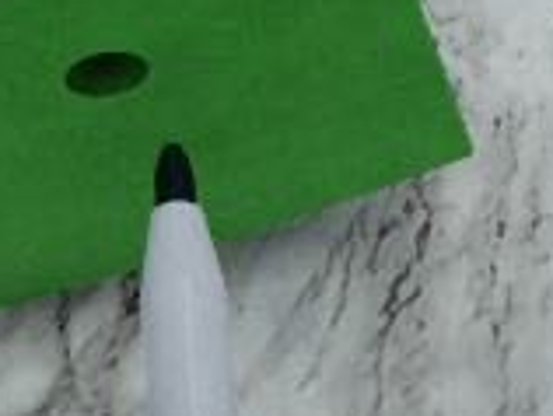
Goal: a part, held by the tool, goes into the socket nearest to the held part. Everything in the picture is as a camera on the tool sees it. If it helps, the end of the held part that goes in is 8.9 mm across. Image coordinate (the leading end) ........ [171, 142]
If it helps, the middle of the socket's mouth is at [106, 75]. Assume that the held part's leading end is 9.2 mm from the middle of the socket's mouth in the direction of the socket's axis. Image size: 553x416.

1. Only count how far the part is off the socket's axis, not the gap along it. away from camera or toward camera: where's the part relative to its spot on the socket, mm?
away from camera, 1.7 mm
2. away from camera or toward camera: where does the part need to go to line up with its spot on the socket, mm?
toward camera, 1.7 mm
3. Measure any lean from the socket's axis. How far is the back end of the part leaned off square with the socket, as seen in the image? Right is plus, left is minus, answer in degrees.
-7°
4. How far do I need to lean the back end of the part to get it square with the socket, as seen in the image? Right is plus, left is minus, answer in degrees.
7°
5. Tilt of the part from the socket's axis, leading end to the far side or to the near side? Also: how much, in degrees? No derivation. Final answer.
far side, 4°
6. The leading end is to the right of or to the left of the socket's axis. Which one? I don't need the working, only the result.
right
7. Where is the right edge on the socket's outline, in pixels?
[148, 67]
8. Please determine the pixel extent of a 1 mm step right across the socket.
8.7
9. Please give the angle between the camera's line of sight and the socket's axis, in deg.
60°
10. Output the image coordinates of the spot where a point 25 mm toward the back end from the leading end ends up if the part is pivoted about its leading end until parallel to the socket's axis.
[218, 354]
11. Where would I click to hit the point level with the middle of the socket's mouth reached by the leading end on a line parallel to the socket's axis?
[156, 73]
